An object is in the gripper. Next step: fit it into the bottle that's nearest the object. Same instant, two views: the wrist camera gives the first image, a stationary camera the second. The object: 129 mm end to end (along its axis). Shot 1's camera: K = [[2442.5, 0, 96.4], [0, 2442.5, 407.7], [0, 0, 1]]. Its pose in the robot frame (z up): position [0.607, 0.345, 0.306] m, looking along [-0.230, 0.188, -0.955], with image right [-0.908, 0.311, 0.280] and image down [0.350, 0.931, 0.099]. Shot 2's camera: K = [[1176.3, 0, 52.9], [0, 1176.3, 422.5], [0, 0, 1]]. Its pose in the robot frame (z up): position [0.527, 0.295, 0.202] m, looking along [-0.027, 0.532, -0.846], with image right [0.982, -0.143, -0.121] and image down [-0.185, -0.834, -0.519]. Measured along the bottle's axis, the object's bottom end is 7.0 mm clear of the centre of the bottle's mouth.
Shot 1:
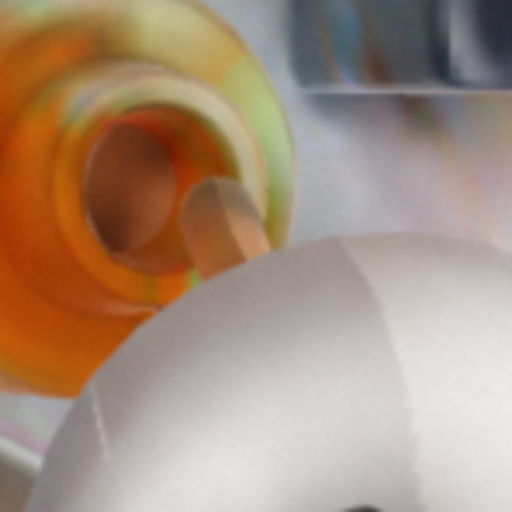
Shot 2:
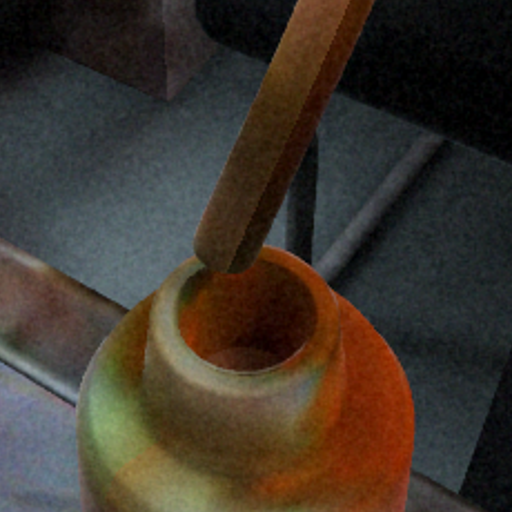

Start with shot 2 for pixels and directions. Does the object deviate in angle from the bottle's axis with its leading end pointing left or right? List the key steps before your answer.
Leading end at (222, 255)
20 mm back along its center line: (278, 93)
If it were straight, that would be at (222, 111)
The difference has a component of 56.1 px right
At about 11.36 px/mm, that's 56.1 / 11.36 = 4.9 mm
Its back end leans asin(4.9 / 20) = 14° that way, so its leading end points left
Answer: Left

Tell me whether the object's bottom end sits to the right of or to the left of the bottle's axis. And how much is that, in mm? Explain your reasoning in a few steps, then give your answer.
Leading end at (222, 255), bottle at (244, 313)
Gap along the axis ≈ 7.0 mm
Pushed straight in, it lands at (222, 297)
Its miss has a component of 22.5 px left
Scale that way ≈ 9.41 px/mm
Offset = 22.5 / 9.41 = 2.4 mm
Answer: Left, 2.4 mm

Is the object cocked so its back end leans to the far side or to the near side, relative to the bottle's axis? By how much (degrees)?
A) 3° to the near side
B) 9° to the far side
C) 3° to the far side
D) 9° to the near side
B

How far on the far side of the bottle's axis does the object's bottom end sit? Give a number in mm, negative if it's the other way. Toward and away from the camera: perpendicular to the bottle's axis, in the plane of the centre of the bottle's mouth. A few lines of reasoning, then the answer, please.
Shot 2: leading end at (222, 255), bottle at (244, 313)
Shot 1: leading end at (216, 213), bottle at (163, 189)
Let g be the gap along the axis, d the offset away from shot 2's camera, and s the offset to the right in shot 2
s ≈ -2.4 mm
In shot 2 it looks 5.9 mm out along the axis: 0.59 g + 0.8 d + 0.01 s = 5.9
In shot 1 it looks 1.9 mm across the axis (down is positive): 0.99 d + 0.14 s = 1.9
Solving: g = 7.0 mm, d = 2.3 mm
Answer: 2.3
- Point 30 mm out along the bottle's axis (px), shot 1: (282, 195)
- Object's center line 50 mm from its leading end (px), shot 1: (286, 357)
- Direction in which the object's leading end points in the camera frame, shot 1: [-0.05, -0.27, 0.96]
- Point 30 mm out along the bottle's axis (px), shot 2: (250, 103)
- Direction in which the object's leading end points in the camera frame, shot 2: [-0.14, 0.62, 0.77]
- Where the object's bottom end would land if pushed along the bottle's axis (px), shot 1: (190, 212)
